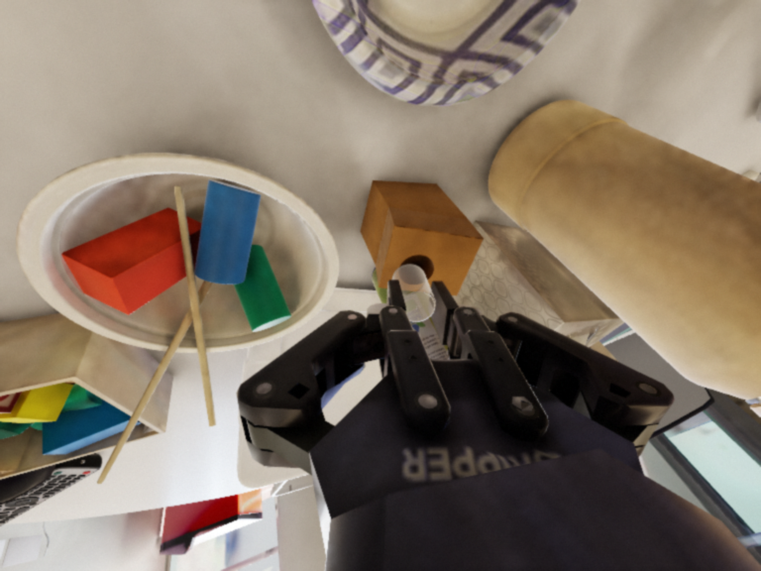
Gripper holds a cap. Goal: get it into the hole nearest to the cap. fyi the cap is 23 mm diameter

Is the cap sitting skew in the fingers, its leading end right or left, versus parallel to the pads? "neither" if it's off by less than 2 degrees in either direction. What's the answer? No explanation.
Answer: neither

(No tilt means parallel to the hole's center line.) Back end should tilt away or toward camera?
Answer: away

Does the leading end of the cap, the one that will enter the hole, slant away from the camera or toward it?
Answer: away

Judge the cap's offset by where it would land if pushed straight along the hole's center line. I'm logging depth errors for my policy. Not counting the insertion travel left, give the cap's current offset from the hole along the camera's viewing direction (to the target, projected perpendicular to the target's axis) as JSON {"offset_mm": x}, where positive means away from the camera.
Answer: {"offset_mm": 1.9}

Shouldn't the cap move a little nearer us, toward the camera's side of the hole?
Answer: Yes
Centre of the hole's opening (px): x=416, y=270
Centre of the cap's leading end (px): x=408, y=279
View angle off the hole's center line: 36 degrees
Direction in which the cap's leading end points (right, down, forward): [-0.05, -0.44, 0.90]
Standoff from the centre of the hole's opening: 4.8 mm
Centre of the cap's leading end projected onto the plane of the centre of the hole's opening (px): x=407, y=275
